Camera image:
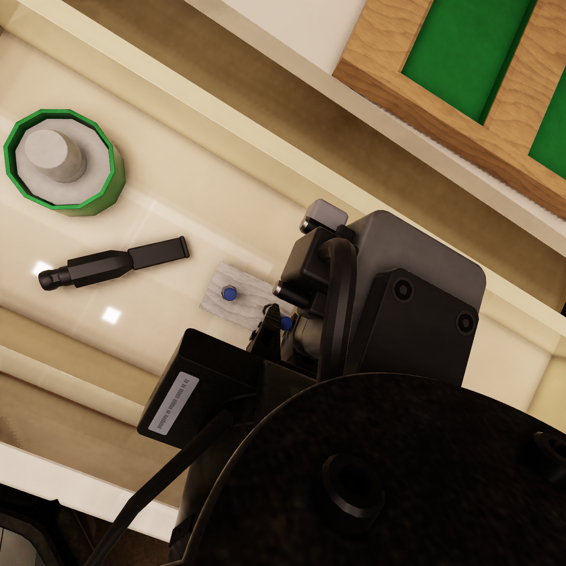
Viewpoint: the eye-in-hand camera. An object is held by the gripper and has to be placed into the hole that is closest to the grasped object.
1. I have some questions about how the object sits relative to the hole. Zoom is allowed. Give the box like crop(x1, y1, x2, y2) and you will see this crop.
crop(220, 270, 320, 370)
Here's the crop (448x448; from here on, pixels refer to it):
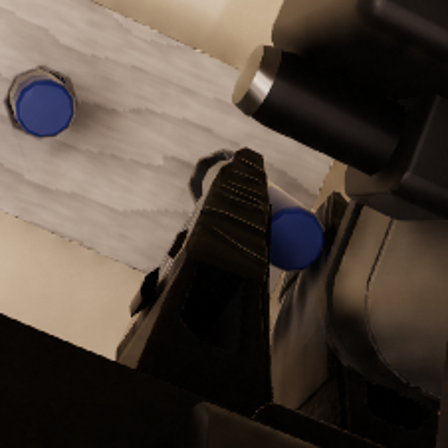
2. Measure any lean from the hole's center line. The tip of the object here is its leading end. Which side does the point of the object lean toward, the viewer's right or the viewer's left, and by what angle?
The viewer's left, 2.1°
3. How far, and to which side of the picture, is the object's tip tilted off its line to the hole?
2.1° to the left
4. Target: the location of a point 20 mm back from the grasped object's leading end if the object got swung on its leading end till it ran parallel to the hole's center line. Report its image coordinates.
(250, 201)
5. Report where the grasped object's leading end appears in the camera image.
(229, 187)
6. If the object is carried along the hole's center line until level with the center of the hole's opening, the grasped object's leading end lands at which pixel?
(226, 185)
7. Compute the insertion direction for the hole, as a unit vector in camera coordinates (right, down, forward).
[-0.19, -0.03, 0.98]
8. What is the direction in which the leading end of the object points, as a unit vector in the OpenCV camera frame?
[-0.23, -0.08, 0.97]
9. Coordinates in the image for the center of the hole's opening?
(223, 185)
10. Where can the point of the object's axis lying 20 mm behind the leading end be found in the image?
(255, 208)
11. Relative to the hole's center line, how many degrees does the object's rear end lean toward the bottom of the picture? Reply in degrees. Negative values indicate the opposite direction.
+3.0
